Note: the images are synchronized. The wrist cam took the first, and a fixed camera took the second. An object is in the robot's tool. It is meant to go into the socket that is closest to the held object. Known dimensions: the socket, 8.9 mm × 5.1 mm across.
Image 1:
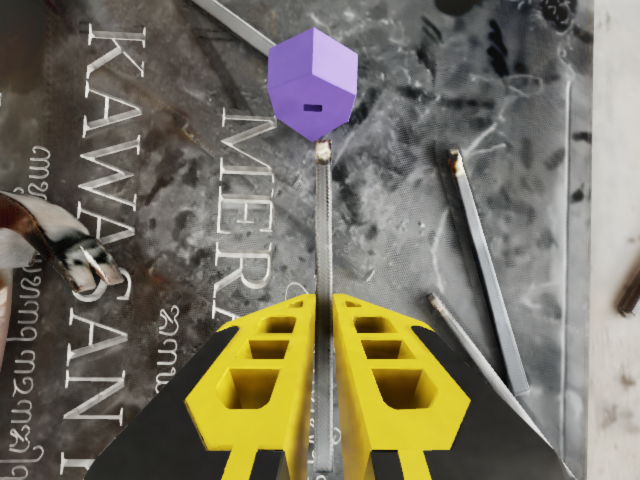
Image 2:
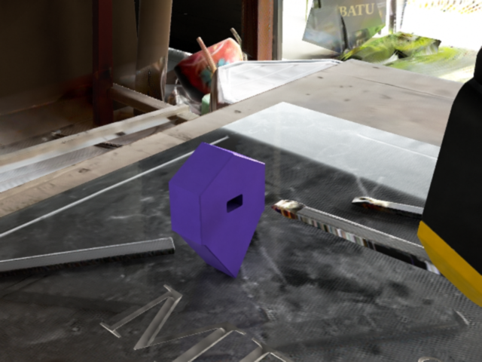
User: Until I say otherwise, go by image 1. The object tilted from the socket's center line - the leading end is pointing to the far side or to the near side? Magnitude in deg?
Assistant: far side, 1 degree
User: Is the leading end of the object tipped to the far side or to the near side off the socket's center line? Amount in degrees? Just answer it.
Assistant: far side, 1 degree
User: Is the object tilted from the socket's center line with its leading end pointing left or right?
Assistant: left
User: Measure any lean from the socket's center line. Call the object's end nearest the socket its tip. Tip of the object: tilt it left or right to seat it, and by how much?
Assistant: Right by 2°
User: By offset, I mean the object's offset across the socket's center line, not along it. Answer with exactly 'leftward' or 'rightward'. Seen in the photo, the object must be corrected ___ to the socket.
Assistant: leftward
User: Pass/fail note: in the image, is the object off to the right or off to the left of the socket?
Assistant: Off to the right
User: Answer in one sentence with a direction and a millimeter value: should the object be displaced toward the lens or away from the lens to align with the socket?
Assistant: It should be displaced 3.3 mm away from the lens.
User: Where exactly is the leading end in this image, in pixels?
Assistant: [323, 140]
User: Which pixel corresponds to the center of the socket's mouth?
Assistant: [312, 108]
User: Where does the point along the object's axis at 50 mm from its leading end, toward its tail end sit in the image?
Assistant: [323, 256]
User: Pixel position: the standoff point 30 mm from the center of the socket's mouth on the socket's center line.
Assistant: [310, 175]
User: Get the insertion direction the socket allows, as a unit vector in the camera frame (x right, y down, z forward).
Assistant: [0.03, -1.00, 0.01]
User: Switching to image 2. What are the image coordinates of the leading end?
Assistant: [276, 203]
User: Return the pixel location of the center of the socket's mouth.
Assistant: [234, 203]
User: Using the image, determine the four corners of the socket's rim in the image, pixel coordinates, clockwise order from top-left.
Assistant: [226, 201], [242, 193], [242, 205], [226, 213]
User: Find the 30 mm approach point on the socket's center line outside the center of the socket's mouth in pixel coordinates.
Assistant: [297, 231]
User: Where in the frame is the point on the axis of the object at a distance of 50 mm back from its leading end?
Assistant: [400, 249]
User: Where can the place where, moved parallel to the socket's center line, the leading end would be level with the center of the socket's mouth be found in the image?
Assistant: [244, 190]
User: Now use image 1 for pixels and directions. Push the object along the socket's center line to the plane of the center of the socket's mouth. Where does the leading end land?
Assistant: [325, 104]
